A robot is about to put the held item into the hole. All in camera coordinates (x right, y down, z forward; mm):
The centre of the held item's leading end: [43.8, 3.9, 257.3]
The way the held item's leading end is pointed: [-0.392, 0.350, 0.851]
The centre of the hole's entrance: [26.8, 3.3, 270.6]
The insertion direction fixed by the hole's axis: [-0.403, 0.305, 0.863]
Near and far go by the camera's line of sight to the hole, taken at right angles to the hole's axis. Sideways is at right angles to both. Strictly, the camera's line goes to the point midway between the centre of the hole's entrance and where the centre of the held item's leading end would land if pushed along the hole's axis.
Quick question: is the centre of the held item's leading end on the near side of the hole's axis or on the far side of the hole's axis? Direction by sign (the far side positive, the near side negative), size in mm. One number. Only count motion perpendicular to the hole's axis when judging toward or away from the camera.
6

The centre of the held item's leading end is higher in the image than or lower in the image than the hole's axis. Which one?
Lower

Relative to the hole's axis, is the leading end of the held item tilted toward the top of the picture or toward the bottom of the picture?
Down
